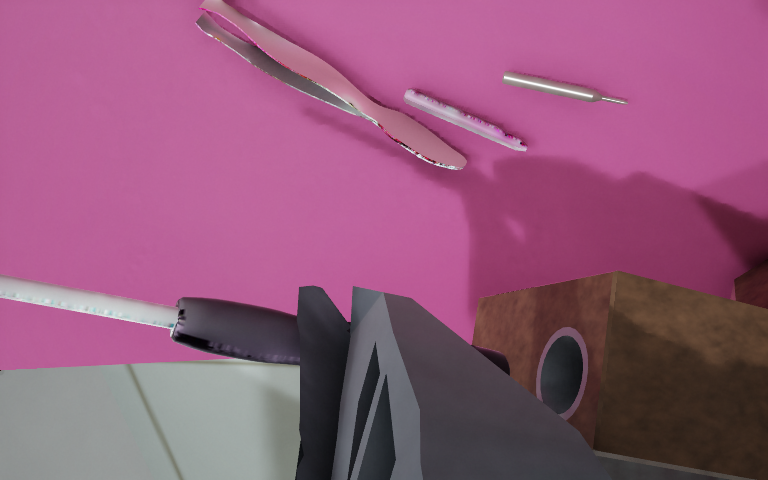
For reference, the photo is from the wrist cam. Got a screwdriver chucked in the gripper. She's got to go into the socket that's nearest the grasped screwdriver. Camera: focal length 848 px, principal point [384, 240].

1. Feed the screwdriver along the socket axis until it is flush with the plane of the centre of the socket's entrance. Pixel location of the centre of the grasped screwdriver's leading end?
[559, 388]
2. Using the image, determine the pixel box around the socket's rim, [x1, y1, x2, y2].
[540, 335, 583, 414]
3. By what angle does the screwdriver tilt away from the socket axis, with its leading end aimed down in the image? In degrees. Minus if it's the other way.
-1
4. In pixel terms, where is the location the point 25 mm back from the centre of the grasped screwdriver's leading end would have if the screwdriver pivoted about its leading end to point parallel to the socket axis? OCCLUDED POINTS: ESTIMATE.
[334, 342]
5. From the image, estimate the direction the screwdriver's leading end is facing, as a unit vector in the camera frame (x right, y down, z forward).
[0.89, 0.22, 0.41]
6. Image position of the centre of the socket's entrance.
[560, 374]
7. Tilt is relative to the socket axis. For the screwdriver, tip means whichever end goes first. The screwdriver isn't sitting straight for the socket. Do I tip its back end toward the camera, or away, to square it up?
Away
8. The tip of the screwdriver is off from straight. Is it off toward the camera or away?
away
